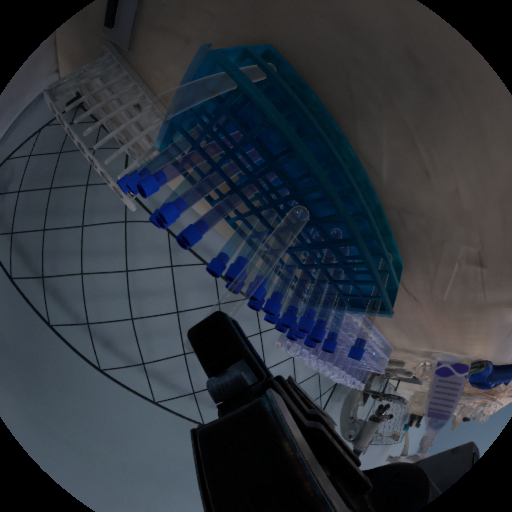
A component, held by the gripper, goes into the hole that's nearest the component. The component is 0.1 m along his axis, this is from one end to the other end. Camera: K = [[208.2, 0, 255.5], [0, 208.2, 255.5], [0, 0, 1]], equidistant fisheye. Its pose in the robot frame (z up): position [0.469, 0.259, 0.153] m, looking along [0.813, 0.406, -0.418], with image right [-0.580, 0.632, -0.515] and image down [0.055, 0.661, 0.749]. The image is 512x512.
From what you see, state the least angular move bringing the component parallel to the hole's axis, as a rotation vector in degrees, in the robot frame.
[1, -11, 0]
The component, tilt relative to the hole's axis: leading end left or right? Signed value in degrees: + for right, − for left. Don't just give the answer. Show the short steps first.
Leading end at (304, 208)
50 mm back along its center line: (252, 275)
If it were straight, that would be at (262, 276)
The difference has a component of 9.3 px left
At about 2.02 px/mm, that's 9.3 / 2.02 = 4.6 mm
Its tail end leans asin(4.6 / 50) = 5° that way, so its leading end points right
Answer: +5
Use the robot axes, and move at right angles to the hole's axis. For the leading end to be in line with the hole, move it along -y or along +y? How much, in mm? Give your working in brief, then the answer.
Move right ≈ 6.5 mm, along [-0.55, 0.83, 0.00]
Move farther from the camera ≈ -2.3 mm, along [0.83, 0.55, 0.00]
y: 6.5 × 0.83 + -2.3 × 0.55 = 4.1 mm
Answer: +y, 4.1 mm
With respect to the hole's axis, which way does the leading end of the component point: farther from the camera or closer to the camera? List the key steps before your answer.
If it were straight, the component would be seen about 47° from end-on
It's seen about 58° from end-on
Its tail end leans 58 - 47 = 11° farther from the camera, so its leading end points closer to the camera
Answer: closer
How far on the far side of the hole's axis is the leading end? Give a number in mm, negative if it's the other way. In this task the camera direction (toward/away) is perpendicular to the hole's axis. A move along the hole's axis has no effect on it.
+2.3
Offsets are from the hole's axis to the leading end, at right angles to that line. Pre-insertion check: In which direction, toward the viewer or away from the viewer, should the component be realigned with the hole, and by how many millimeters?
Toward the viewer, 2.3 mm
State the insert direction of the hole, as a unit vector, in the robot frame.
[0.00, 0.00, -1.00]
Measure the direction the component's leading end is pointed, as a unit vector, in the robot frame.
[-0.20, -0.02, -0.98]
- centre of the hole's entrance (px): (318, 206)
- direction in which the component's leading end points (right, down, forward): [0.61, -0.76, 0.24]
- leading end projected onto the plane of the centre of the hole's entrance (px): (307, 202)
